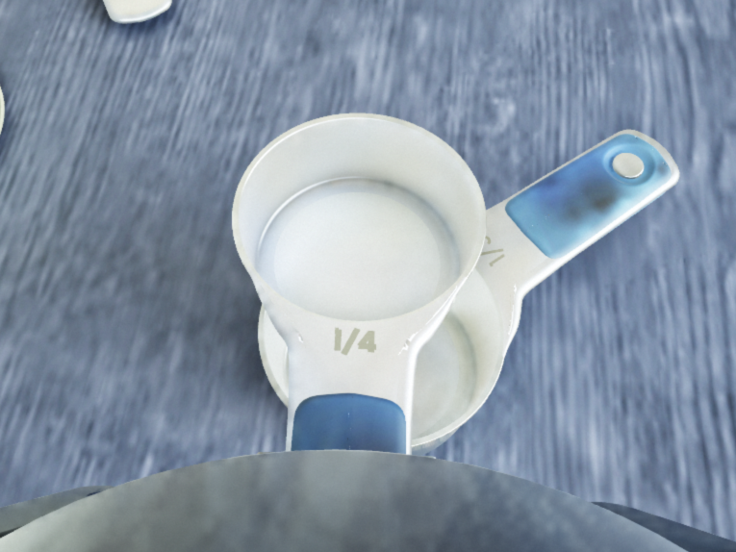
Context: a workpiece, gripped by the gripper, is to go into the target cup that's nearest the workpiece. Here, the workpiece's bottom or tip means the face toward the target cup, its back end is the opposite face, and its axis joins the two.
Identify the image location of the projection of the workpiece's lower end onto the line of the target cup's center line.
(382, 307)
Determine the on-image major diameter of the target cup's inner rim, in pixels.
236
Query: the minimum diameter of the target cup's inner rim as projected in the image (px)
217
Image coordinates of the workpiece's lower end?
(357, 262)
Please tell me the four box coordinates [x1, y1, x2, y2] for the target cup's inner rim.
[264, 225, 500, 442]
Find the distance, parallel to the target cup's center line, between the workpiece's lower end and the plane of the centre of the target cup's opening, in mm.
11.4 mm
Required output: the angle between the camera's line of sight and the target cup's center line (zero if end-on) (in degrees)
24
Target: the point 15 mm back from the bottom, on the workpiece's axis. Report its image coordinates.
(358, 232)
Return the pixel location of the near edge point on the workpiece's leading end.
(352, 359)
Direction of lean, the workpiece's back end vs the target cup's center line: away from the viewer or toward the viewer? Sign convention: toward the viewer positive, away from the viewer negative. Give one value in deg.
-1
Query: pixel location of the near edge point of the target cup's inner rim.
(378, 443)
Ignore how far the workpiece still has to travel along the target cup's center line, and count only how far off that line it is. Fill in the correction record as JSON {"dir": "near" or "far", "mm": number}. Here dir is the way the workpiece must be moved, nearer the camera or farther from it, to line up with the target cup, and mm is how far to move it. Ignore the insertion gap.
{"dir": "near", "mm": 12.7}
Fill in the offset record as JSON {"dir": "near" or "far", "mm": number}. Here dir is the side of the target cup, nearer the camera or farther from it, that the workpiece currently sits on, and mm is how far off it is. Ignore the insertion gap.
{"dir": "far", "mm": 12.7}
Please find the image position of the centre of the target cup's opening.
(381, 325)
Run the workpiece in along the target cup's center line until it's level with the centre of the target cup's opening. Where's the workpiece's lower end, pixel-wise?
(356, 282)
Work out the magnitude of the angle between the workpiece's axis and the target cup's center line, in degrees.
2
